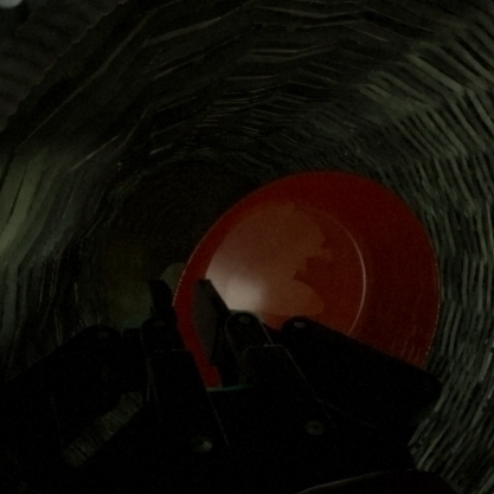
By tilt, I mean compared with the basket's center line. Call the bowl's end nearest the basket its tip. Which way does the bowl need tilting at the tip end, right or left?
Left
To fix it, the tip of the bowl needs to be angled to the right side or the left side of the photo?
It needs to be angled to the left side.
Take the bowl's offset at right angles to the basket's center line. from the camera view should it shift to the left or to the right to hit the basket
to the left
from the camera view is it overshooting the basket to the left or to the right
to the right
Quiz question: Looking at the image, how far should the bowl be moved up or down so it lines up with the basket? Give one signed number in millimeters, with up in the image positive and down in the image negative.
-22.1 mm
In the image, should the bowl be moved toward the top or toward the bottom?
Bottom
